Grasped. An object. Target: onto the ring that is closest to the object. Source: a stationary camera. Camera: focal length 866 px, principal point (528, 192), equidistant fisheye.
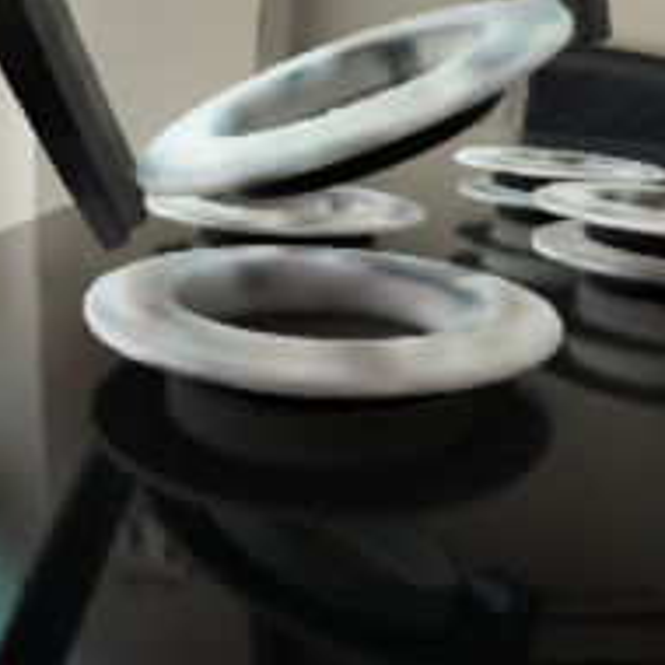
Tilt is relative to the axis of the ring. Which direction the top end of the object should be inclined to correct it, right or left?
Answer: It should be inclined to the right.
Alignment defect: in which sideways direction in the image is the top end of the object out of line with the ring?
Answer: Left
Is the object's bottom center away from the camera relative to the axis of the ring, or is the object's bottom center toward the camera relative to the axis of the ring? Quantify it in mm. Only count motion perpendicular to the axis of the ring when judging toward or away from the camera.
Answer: Away, 9.3 mm
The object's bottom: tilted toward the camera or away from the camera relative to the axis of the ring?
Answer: Away
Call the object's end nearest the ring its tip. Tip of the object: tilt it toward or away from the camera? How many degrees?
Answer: Toward, 11.9°
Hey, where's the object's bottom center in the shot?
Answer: (365, 129)
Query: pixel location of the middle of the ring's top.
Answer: (324, 288)
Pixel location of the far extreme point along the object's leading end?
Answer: (356, 98)
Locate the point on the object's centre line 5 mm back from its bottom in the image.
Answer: (354, 97)
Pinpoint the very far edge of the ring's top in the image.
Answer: (330, 242)
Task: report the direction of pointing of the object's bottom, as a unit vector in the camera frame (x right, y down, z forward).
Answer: [0.28, 0.88, 0.38]
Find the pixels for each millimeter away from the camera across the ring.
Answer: 1.8
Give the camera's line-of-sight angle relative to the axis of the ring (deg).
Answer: 75.7 degrees
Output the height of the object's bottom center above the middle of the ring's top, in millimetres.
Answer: 21.6 mm
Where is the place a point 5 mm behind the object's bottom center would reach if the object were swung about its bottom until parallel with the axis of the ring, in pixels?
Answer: (368, 95)
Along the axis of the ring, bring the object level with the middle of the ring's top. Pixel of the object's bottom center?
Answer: (355, 274)
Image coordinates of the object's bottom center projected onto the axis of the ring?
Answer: (334, 131)
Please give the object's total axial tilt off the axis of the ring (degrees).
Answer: 26.8 degrees
